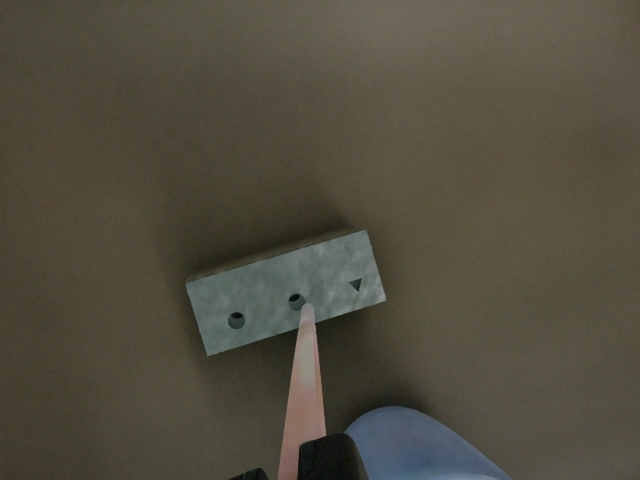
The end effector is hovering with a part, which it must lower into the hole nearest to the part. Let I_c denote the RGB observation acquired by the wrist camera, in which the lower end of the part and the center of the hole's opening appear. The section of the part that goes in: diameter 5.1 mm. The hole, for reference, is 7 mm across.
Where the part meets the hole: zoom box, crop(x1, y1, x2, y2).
crop(240, 250, 340, 350)
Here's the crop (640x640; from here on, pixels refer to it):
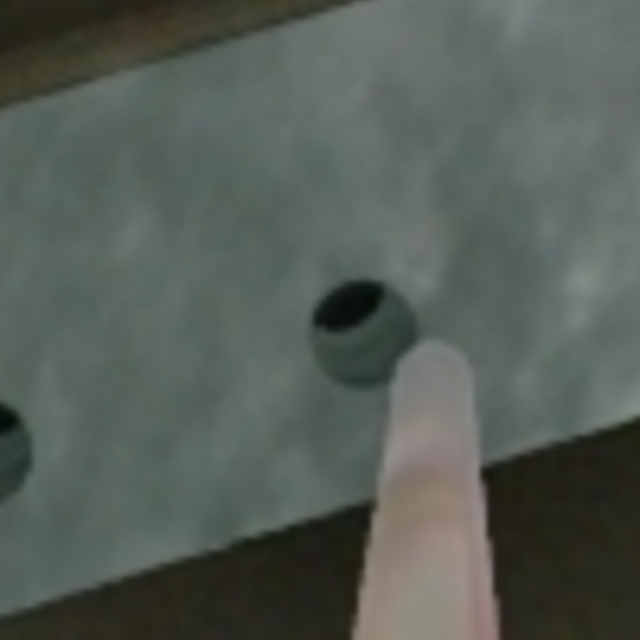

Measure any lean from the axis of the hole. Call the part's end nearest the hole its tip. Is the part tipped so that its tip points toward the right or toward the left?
Its tip points toward the right.

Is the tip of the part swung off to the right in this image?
Yes.

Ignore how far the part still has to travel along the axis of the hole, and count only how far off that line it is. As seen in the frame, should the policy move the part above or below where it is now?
Above

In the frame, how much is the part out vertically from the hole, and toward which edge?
1.6 mm, toward the bottom edge

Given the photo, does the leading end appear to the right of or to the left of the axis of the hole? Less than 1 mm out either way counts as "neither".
Right

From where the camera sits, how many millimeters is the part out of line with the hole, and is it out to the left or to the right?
3.8 mm, to the right

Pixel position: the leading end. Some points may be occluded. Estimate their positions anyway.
[433, 375]

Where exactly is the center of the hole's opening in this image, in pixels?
[364, 334]

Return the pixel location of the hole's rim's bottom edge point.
[364, 389]

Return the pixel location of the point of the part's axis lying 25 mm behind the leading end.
[431, 436]

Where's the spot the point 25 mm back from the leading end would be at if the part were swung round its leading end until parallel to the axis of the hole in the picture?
[473, 442]

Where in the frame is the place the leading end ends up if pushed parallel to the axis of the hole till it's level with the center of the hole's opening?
[422, 358]
